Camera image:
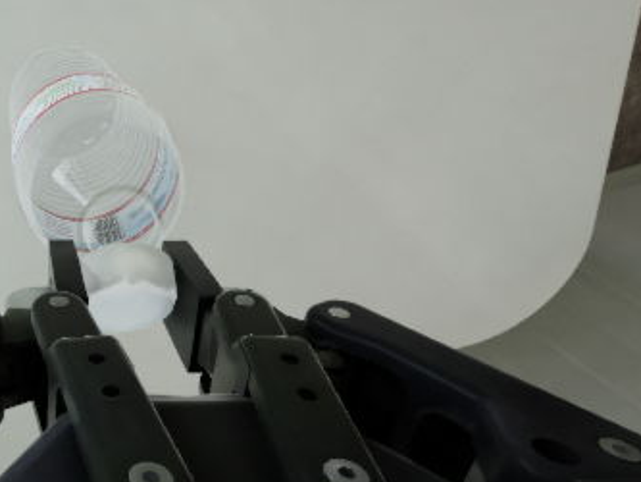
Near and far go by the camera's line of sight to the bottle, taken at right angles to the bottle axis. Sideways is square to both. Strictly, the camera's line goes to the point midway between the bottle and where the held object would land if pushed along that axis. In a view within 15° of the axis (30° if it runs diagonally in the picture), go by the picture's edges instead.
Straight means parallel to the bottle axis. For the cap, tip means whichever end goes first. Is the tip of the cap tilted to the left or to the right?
The tip is tilted to the right.
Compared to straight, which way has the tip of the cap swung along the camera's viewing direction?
Toward the camera
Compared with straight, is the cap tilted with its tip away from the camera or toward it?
It's tilted with its tip toward the camera.
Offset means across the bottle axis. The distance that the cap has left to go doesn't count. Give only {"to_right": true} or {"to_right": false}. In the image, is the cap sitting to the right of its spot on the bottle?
{"to_right": false}
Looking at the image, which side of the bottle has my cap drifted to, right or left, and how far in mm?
Left, 5.0 mm
